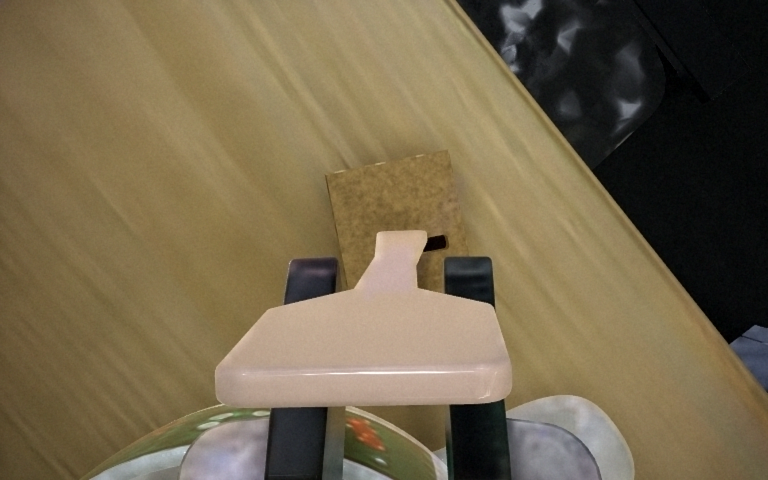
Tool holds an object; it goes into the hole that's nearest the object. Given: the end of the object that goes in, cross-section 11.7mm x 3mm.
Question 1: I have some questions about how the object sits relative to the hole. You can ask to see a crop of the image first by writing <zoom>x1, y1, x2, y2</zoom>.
<zoom>330, 170, 480, 320</zoom>
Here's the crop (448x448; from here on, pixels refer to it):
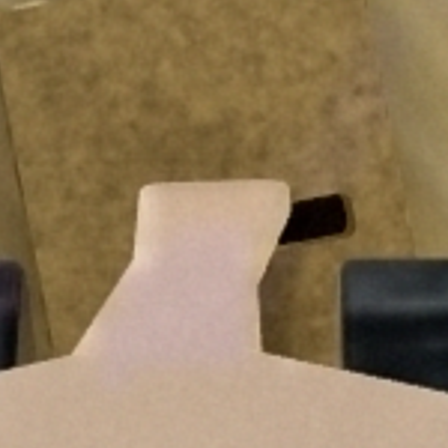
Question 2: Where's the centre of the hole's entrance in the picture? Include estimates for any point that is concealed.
[278, 227]
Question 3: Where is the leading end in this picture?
[215, 199]
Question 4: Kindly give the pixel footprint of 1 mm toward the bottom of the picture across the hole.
12.4
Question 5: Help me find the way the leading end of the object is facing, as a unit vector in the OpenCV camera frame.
[0.04, -0.08, 1.00]
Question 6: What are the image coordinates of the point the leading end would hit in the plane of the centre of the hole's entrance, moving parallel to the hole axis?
[215, 199]
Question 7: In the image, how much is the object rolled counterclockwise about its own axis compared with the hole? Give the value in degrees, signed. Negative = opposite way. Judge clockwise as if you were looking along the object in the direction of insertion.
-10
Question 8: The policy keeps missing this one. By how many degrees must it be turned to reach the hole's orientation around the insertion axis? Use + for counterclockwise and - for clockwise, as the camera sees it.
10°
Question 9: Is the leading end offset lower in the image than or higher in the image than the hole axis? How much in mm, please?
Higher, 2 mm
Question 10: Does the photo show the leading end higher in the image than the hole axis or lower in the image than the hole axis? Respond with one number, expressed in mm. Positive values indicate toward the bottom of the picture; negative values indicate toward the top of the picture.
-2
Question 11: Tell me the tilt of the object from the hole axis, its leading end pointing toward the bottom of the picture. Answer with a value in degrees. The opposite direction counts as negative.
-4
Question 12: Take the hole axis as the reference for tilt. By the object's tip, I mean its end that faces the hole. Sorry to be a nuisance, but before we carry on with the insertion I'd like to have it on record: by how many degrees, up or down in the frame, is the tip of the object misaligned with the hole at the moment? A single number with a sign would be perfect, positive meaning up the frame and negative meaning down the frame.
+4°
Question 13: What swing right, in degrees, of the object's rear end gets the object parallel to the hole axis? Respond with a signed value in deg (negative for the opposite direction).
1
